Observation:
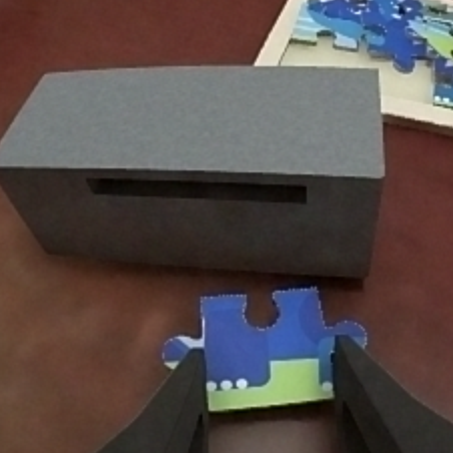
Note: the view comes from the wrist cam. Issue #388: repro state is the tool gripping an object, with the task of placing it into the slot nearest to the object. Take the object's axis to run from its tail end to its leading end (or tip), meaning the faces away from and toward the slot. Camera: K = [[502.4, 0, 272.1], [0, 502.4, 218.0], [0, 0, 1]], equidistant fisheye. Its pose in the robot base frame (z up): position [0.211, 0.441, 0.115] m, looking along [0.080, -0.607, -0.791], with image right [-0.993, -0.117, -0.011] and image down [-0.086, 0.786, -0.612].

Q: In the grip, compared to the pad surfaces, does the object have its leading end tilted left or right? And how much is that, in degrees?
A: left, 5°

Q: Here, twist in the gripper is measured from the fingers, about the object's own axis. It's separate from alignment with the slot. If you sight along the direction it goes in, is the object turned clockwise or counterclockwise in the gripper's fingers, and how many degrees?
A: Clockwise, 2 degrees

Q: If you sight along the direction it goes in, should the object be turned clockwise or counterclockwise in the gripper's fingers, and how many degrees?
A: Counterclockwise, 2 degrees

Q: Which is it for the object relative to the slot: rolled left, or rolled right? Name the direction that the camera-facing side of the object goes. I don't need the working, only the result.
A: right

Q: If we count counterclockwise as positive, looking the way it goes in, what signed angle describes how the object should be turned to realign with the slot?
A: 7°

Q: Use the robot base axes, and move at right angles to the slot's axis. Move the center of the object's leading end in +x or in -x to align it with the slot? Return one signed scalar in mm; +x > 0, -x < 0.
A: 16

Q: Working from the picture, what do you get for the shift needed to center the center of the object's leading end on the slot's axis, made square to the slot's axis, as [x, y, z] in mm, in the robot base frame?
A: [16.4, 0.0, 25.5]

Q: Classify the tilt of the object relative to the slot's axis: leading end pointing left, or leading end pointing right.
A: left

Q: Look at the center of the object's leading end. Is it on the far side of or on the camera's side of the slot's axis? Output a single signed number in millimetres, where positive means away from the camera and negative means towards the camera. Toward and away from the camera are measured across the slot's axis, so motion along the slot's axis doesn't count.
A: 22
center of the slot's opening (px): (191, 189)
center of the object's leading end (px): (259, 295)
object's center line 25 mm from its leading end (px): (271, 389)
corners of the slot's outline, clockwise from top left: (84, 177), (306, 185), (307, 203), (93, 194)
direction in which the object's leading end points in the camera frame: [-0.13, -0.79, 0.60]
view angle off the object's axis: 62°
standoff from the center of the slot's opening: 11 mm
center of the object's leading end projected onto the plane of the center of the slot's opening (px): (264, 258)
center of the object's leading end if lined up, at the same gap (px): (179, 229)
